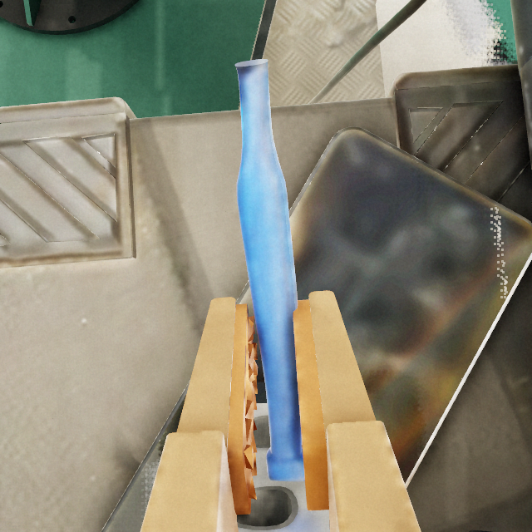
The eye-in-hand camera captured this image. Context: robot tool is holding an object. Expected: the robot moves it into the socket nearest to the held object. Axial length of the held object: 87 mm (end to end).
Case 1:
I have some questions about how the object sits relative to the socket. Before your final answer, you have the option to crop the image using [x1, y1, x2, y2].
[160, 312, 380, 532]
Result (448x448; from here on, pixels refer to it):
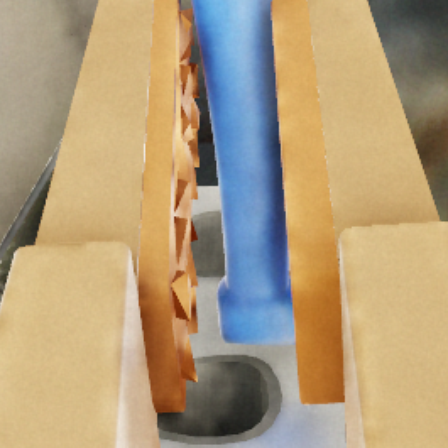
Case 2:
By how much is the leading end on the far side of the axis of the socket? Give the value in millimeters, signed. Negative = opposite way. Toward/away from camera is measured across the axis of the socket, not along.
2.0
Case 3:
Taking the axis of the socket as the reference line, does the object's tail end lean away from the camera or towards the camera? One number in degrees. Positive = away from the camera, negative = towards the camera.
-5
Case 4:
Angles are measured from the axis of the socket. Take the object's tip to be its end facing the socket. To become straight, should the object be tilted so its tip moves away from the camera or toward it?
It should be tilted so its tip moves toward the camera.
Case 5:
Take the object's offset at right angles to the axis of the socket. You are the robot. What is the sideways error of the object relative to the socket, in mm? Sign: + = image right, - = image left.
+6.2 mm
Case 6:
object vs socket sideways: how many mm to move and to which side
6.2 mm, left
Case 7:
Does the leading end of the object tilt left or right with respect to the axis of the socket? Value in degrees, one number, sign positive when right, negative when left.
1
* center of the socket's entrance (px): (207, 398)
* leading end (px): (262, 342)
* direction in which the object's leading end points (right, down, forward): [0.08, 0.84, 0.54]
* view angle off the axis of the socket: 42°
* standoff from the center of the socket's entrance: 4.8 mm
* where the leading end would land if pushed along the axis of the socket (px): (265, 376)
